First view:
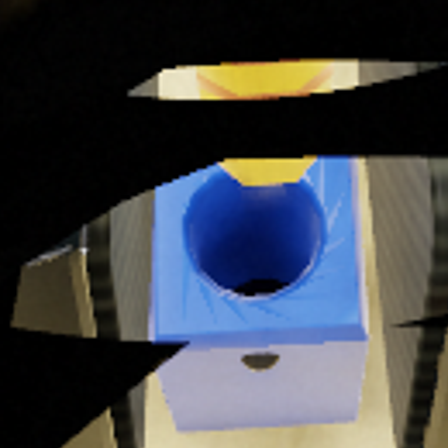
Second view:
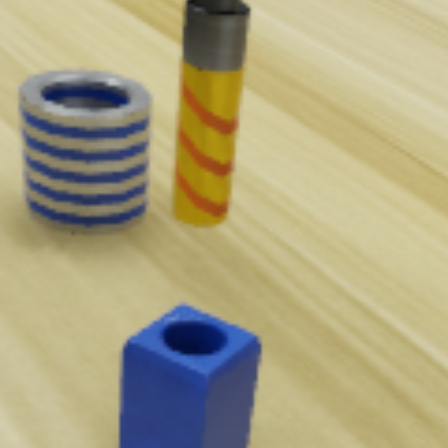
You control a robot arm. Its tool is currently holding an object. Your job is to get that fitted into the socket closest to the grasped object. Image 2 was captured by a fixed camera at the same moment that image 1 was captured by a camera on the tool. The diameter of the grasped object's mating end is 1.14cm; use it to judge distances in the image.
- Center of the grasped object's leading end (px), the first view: (266,127)
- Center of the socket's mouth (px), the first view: (254,230)
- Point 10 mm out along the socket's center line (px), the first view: (252,200)
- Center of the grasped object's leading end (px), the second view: (199,214)
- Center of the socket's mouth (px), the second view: (193,336)
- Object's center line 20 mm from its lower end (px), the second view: (207,119)
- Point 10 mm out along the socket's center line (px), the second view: (197,299)
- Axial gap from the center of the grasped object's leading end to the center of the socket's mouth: 31.1 mm
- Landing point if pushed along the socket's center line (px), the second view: (189,340)
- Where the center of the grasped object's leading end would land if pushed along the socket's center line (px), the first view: (272,229)
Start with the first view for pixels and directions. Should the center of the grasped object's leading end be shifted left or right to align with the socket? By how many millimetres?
1.9 mm left
